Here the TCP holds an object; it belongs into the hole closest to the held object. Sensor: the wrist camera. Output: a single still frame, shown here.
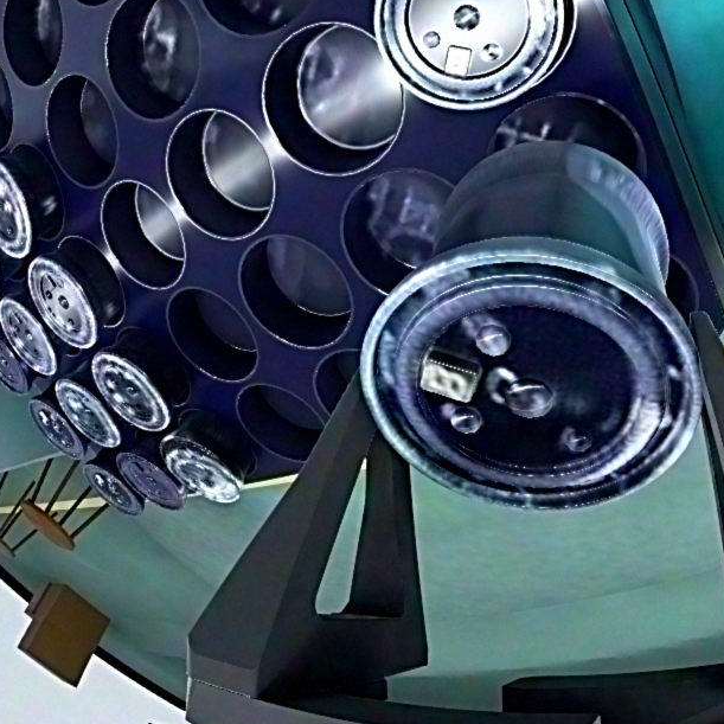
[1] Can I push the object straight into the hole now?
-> No. Shift the object 0.6 mm right and 5.4 mm away from the camera. Then guide it straight in.
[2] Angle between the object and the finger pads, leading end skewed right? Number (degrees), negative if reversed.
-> 0.1
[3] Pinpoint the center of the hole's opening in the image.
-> [562, 172]
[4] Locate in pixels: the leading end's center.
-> [552, 248]
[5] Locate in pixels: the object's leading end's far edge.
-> [541, 339]
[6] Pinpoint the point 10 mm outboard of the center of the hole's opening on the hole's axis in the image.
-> [561, 180]
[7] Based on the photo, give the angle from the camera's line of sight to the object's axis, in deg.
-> 27.1 deg
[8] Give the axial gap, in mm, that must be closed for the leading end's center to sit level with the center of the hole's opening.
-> 87.1 mm
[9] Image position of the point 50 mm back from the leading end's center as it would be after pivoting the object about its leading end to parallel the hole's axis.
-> [540, 344]
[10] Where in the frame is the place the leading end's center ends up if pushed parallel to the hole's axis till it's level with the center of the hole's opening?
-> [562, 161]
